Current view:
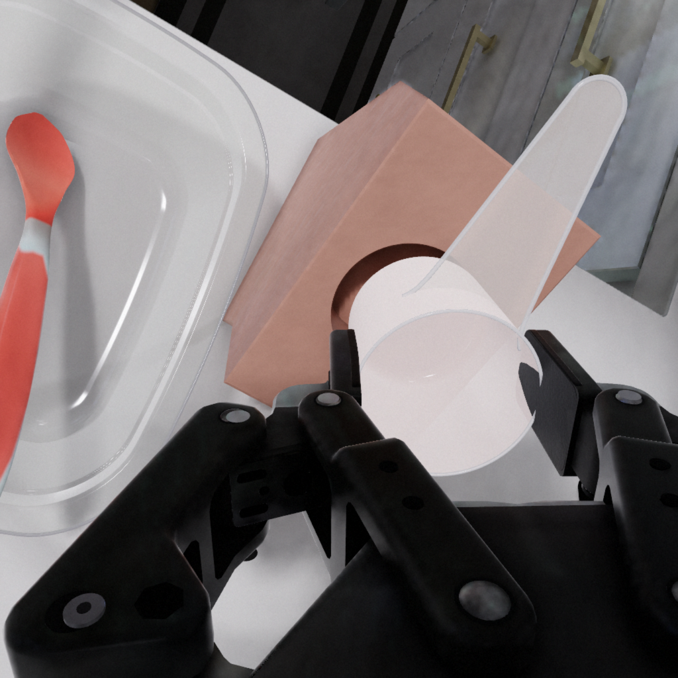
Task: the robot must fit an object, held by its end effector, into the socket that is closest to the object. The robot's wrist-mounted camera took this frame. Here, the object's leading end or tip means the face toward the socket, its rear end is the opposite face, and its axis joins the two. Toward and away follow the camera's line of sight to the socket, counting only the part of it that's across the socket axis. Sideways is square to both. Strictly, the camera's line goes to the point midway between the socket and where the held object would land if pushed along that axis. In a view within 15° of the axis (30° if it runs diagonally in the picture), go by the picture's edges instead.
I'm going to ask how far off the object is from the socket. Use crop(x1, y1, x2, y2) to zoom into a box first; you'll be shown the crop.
crop(240, 160, 580, 500)
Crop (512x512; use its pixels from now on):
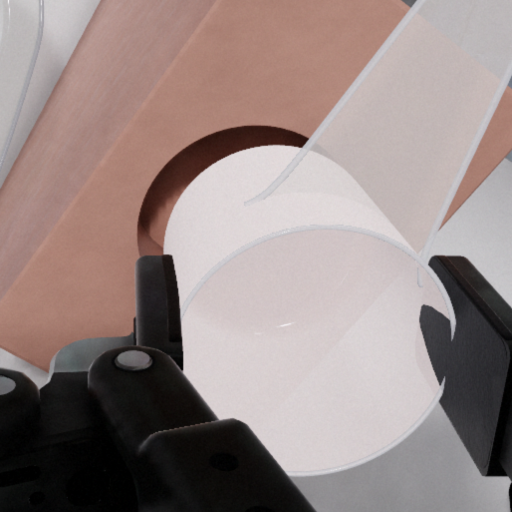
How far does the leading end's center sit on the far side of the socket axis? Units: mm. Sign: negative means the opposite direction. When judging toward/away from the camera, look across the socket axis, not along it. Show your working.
Leading end at (267,241), socket at (247,230)
Gap along the axis ≈ 2.3 mm
Pushed straight in, it lands at (265,236)
Its miss has a component of 12.3 px further from the camera
Scale that way ≈ 4.16 px/mm
Offset = 12.3 / 4.16 = 3.0 mm
Answer: 3.0
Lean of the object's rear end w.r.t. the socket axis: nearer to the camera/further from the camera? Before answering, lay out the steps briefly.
Leading end at (267,241)
30 mm back along its center line: (293,308)
If it were straight, that would be at (298,314)
The difference has a component of 7.7 px nearer to the camera
At about 4.61 px/mm, that's 7.7 / 4.61 = 1.7 mm
Its rear end leans asin(1.7 / 30) = 3° that way, so its leading end points further from the camera
Answer: nearer
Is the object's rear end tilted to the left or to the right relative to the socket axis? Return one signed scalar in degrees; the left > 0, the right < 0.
1
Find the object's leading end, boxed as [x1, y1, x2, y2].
[166, 143, 367, 330]
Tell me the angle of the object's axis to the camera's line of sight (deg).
26°
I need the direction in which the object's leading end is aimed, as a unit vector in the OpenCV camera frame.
[-0.04, -0.43, 0.90]
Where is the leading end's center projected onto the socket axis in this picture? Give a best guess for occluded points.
(249,235)
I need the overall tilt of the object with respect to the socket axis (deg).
3°
